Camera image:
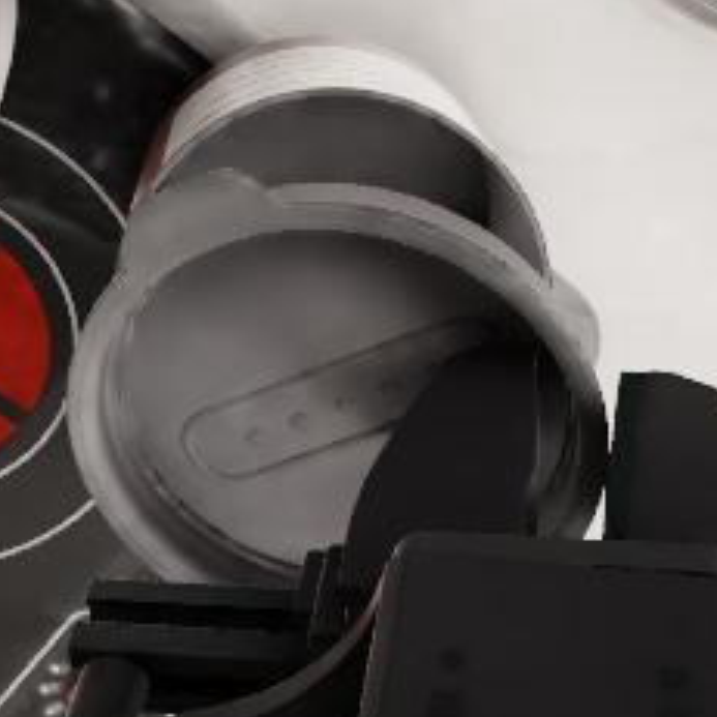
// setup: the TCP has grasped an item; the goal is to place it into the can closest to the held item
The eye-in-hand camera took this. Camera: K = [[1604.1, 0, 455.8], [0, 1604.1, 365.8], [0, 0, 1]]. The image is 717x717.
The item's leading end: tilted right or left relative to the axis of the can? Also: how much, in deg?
right, 14°
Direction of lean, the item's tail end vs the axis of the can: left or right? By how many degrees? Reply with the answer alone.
left, 14°
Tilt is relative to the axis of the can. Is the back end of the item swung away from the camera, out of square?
Yes
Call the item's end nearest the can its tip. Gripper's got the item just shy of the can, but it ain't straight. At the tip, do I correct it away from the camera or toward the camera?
Away
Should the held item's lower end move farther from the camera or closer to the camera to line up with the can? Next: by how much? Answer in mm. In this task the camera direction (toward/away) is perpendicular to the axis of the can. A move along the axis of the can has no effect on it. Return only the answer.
farther, 0.5 mm
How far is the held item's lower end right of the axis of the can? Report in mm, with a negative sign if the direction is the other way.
-0.8
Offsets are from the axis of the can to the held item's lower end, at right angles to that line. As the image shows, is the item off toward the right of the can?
No
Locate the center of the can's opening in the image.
[336, 305]
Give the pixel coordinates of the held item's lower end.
[347, 398]
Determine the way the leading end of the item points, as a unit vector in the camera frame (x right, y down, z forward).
[0.09, -0.56, 0.82]
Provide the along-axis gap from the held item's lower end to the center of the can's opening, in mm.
39.6 mm
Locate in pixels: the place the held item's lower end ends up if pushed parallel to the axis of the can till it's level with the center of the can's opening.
[330, 302]
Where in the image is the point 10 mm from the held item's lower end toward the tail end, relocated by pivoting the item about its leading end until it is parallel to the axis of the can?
[352, 428]
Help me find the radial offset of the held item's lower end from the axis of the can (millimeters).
1.0 mm
